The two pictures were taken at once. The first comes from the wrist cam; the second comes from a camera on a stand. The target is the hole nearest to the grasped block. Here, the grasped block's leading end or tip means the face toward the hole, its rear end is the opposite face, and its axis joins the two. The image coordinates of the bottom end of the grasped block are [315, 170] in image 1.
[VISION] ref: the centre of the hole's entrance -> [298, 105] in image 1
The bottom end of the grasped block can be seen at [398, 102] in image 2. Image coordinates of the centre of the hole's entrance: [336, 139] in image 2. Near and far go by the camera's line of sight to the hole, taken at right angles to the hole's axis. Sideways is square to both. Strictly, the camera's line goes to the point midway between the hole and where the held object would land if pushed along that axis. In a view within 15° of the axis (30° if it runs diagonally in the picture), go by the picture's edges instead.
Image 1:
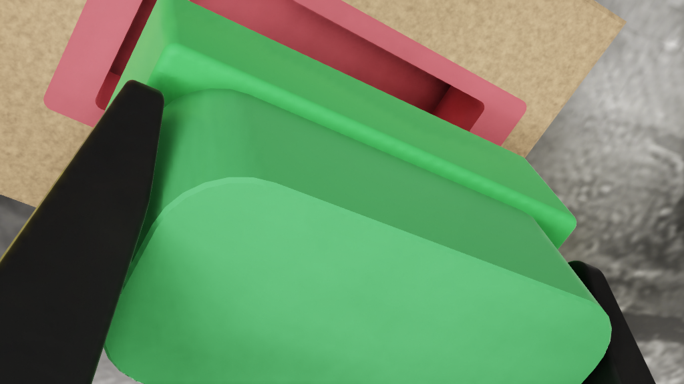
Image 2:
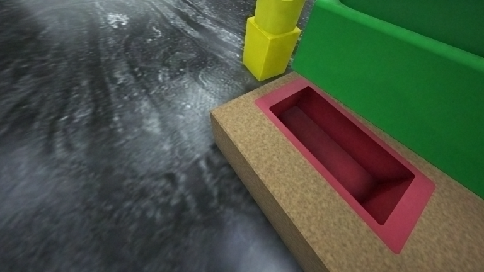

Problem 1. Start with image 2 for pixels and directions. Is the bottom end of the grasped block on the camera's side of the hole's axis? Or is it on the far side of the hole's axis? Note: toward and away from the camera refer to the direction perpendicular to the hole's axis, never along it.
camera's side
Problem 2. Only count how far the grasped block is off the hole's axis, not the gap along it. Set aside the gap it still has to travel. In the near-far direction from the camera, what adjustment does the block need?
Move it farther from the camera.
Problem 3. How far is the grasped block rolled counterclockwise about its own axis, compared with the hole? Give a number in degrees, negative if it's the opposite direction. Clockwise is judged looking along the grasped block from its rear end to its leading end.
1
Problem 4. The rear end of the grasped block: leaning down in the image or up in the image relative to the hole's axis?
up
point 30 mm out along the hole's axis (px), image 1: [321, 185]
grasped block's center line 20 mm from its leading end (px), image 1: [345, 248]
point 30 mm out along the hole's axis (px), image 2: [403, 94]
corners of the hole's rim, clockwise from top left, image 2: [267, 108], [308, 85], [416, 175], [382, 227]
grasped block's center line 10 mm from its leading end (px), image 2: [437, 73]
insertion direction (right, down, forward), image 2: [-0.10, 0.48, 0.87]
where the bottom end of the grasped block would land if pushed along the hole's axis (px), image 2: [337, 142]
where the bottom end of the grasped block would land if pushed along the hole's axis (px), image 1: [295, 98]
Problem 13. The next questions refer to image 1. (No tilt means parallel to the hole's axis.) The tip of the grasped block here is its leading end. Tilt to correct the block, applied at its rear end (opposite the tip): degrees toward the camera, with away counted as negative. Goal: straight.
3°
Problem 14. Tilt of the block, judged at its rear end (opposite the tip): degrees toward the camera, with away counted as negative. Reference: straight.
-3°
